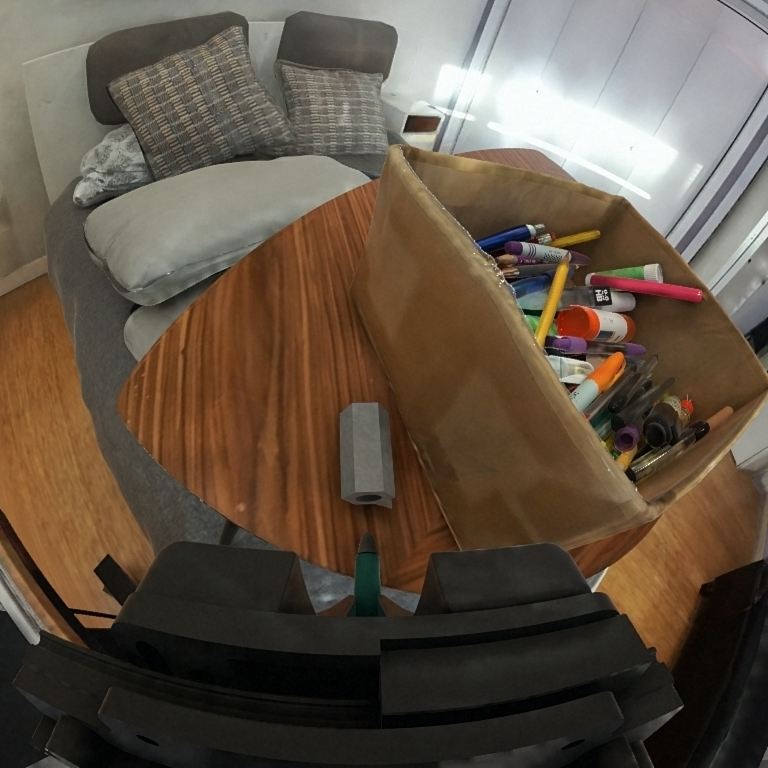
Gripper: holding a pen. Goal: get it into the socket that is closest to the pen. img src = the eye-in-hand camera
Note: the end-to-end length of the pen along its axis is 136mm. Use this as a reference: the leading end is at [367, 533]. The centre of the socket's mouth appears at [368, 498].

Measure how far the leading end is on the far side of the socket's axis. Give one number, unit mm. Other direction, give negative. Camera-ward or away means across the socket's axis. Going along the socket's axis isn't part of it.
1.9

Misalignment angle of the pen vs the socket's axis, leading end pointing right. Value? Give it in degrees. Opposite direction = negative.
4

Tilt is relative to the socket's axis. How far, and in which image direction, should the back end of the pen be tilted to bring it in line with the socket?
4° to the right

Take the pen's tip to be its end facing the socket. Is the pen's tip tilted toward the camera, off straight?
No.

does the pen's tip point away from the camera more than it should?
yes
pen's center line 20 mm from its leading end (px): [367, 576]
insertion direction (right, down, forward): [-0.07, -0.84, 0.53]
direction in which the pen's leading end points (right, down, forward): [-0.01, -0.74, 0.68]

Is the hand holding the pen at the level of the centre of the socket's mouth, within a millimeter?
no
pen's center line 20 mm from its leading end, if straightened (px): [370, 578]
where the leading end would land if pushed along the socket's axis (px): [366, 499]
